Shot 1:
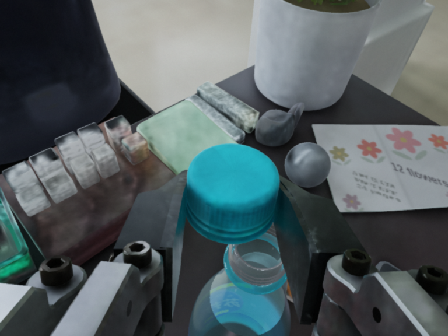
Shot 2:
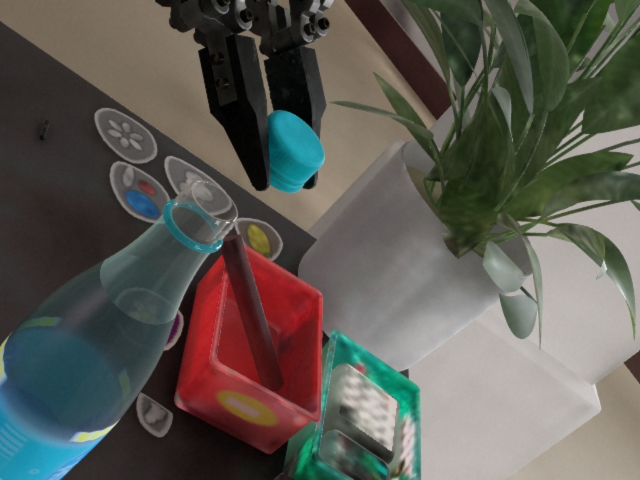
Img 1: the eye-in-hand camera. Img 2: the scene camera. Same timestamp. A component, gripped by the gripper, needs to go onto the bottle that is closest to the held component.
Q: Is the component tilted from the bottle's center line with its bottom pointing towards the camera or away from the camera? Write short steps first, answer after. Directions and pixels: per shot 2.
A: If it were straight, the component would be seen about 64° from end-on
It's seen about 61° from end-on
Its tail end leans 64 - 61 = 3° towards the camera, so its bottom points away from the camera
Answer: away
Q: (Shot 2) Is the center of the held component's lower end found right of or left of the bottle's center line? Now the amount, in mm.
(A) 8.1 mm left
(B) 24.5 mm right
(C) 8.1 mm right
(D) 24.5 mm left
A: C
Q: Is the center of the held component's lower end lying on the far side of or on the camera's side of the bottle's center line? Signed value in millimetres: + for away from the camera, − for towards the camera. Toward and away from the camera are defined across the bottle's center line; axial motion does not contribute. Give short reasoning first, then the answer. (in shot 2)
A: Shot 2: bottom at (272, 162), bottle at (214, 201)
Shot 1: bottom at (229, 205), bottle at (261, 244)
Let g be the gap along the axis, d the offset away from shot 2's camera, and s the offset to the right in shot 2
s ≈ 8.1 mm
In shot 2 it looks 28.1 mm out along the axis: 0.87 g + 0.5 d - 0.01 s = 28.1
In shot 1 it looks 9.5 mm out along the axis: 0.48 g - 0.63 d + 0.61 s = 9.5
Solving: g = 25.4 mm, d = 12.1 mm
Answer: 12.1
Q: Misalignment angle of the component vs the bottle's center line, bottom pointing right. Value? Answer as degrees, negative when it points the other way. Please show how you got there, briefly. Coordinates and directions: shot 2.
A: Bottom at (272, 162)
10 mm back along its center line: (288, 147)
If it were straight, that would be at (287, 145)
The difference has a component of 2.0 px right
At about 2.44 px/mm, that's 2.0 / 2.44 = 0.8 mm
Its tail end leans asin(0.8 / 10) = 5° that way, so its bottom points left
Answer: -5
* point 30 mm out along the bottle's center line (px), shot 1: (272, 203)
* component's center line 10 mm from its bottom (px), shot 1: (232, 186)
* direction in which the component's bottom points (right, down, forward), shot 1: [-0.06, 0.71, 0.70]
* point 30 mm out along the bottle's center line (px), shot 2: (255, 151)
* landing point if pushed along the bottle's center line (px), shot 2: (237, 202)
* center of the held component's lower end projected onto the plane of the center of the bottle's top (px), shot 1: (226, 240)
